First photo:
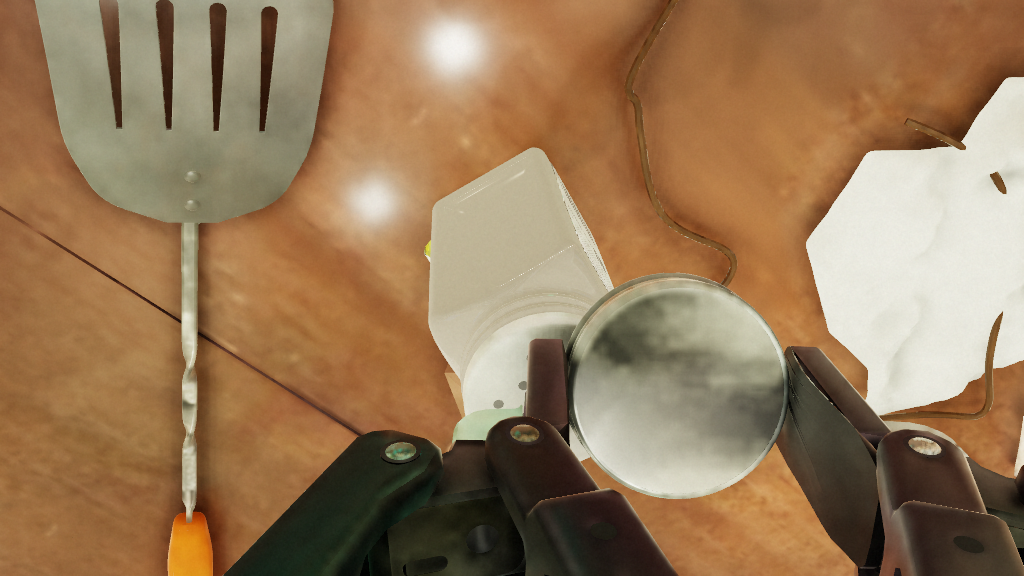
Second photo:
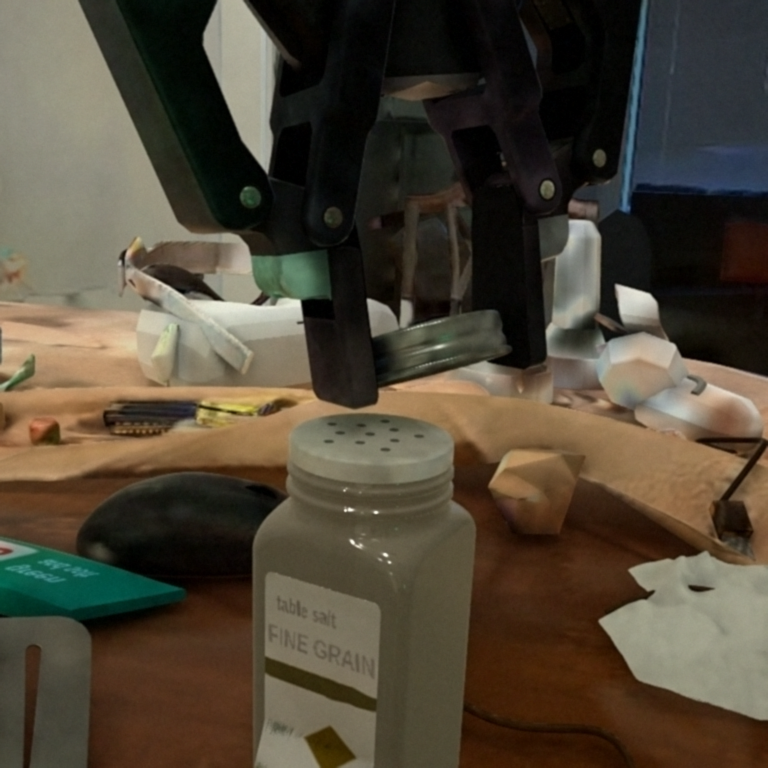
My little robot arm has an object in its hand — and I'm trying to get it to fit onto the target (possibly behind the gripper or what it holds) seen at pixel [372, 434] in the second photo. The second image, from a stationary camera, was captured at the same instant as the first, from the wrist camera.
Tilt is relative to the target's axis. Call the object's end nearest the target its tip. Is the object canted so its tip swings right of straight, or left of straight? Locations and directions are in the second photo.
Right
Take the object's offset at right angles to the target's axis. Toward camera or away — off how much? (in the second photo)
21.5 mm away from the camera.
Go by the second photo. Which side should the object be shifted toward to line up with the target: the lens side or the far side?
the lens side
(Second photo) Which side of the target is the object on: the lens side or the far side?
the far side
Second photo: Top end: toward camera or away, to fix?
toward
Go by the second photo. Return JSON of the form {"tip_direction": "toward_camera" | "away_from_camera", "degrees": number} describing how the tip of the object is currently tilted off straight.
{"tip_direction": "toward_camera", "degrees": 16}
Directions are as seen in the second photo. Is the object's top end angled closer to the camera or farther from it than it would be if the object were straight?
It's angled farther from the camera.
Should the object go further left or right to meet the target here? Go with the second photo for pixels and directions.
left
